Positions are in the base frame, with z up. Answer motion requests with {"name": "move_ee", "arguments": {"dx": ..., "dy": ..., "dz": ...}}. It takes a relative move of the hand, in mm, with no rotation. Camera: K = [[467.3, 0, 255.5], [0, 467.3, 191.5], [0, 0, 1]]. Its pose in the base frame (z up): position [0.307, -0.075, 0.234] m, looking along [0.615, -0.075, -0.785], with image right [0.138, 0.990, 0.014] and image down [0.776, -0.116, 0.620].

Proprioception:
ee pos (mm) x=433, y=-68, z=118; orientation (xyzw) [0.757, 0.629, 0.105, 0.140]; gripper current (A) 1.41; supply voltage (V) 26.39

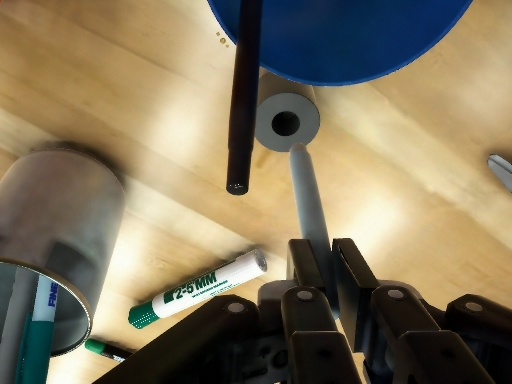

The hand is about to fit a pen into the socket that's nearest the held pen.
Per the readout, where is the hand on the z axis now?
118
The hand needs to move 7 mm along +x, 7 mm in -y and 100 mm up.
{"name": "move_ee", "arguments": {"dx": 7, "dy": -7, "dz": 100}}
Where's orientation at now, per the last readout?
[0.757, 0.629, 0.105, 0.140]
